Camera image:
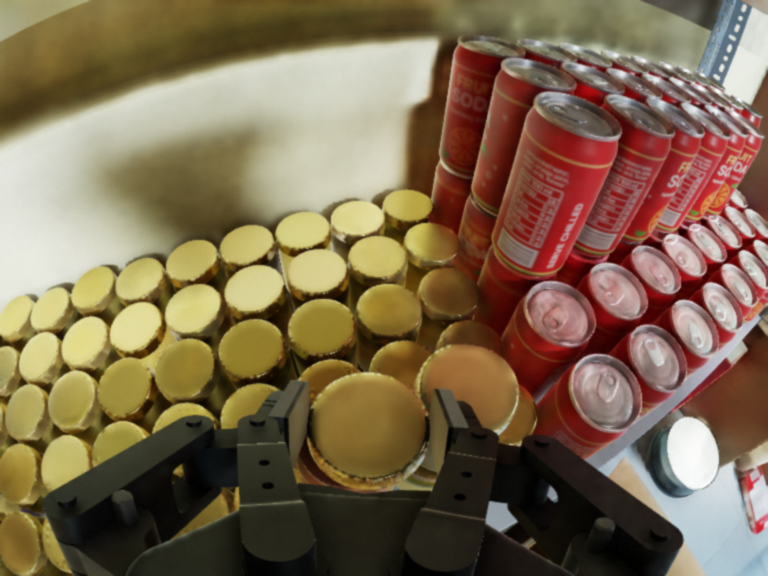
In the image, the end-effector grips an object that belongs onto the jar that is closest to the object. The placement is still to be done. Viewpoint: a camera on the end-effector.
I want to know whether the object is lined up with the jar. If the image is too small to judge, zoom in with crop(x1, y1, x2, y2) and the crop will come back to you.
crop(240, 286, 530, 576)
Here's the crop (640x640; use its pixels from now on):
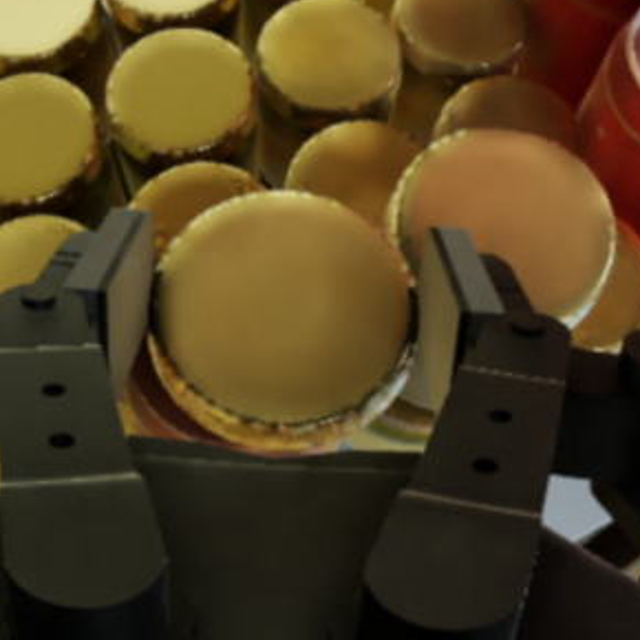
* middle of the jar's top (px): [231, 331]
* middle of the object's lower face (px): [282, 324]
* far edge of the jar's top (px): [227, 230]
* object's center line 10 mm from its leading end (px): [284, 302]
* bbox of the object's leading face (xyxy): [149, 212, 416, 451]
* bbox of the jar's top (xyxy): [121, 231, 341, 438]
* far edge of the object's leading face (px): [274, 212]
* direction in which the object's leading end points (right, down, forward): [-0.06, 0.71, 0.70]
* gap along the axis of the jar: 4.6 mm
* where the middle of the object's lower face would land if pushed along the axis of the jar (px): [282, 331]
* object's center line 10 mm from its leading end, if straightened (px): [283, 308]

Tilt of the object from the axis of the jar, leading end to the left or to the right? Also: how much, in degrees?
left, 1°

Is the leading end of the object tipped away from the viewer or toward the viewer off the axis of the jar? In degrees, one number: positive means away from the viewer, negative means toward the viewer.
-7

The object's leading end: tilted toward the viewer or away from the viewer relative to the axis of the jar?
toward
